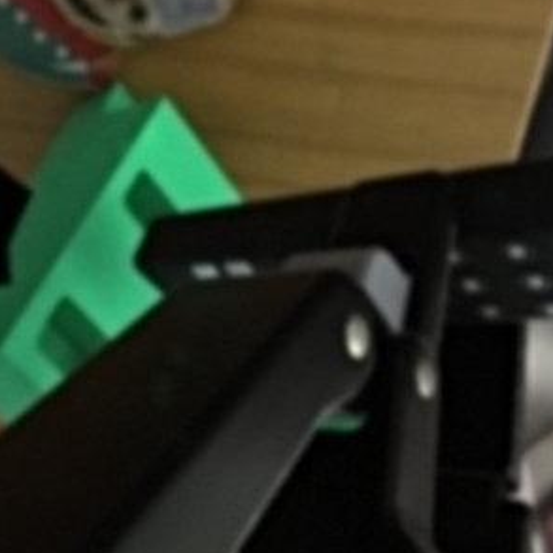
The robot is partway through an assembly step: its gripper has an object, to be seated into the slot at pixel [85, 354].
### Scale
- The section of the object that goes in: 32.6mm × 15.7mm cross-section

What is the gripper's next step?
Twist the object 6° clockwise, as seen from its rear end. Move the object 19.8 mm toward the bottom of the picture and 5.9 mm nearer to the camera. Then push it straight in.
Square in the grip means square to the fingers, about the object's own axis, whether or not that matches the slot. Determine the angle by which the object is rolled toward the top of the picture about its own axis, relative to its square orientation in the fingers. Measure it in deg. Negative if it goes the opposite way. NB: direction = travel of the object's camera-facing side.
-6
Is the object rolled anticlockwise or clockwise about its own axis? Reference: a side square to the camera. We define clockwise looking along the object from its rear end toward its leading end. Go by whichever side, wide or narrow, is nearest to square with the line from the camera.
clockwise
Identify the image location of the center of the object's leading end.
(169, 272)
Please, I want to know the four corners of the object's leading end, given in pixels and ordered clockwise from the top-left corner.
(147, 216), (209, 279), (192, 327), (124, 265)
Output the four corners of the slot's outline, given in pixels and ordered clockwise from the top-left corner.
(64, 290), (133, 363), (106, 418), (30, 344)
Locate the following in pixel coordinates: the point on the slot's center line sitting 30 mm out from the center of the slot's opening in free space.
(165, 353)
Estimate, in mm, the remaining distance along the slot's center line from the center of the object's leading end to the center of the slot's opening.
26.6 mm
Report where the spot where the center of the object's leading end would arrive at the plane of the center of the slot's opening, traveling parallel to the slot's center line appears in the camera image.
(103, 279)
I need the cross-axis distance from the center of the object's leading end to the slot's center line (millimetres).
20.6
